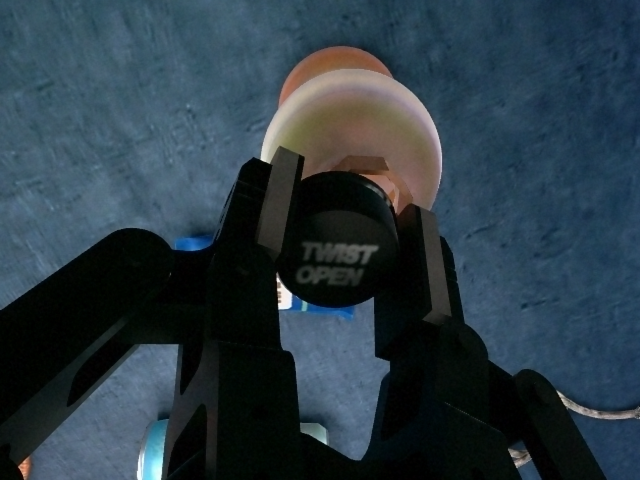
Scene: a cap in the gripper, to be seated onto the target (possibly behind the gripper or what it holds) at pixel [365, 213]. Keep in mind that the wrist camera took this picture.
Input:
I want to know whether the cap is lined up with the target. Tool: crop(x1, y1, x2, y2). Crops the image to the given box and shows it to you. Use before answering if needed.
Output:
crop(180, 110, 420, 350)
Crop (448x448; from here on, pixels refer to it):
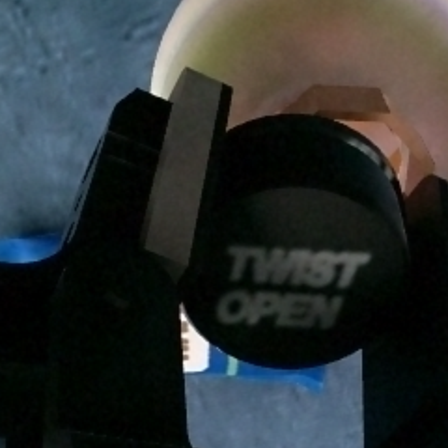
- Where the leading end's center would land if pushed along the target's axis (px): (287, 196)
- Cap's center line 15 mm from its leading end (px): (294, 277)
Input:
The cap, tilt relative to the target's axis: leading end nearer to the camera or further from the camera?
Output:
Nearer
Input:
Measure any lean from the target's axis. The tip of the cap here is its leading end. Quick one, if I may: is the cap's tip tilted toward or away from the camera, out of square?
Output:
Toward
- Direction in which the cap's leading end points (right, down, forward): [-0.02, -0.55, 0.83]
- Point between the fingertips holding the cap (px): (301, 202)
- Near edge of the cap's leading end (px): (268, 115)
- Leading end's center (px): (289, 216)
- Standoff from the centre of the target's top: 7.5 mm
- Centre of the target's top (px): (347, 193)
